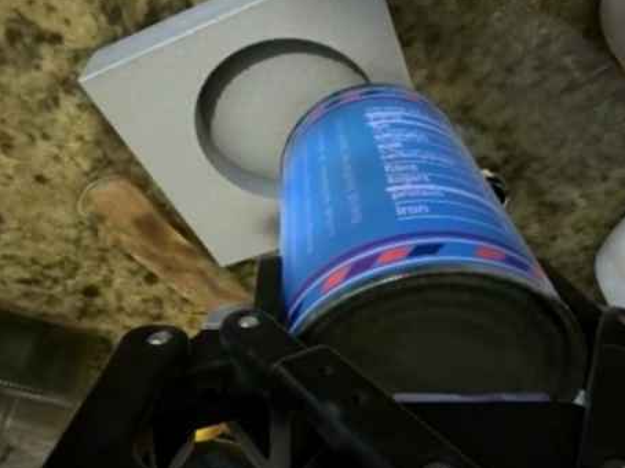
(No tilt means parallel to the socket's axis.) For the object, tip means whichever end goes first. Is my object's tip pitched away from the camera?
Yes.
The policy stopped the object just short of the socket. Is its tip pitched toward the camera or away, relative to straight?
Its tip is pitched away from the camera.
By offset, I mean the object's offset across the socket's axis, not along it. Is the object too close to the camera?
No.
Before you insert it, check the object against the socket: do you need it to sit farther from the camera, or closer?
Closer
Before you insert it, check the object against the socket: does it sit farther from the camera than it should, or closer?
Farther
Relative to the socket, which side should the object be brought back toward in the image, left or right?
Left
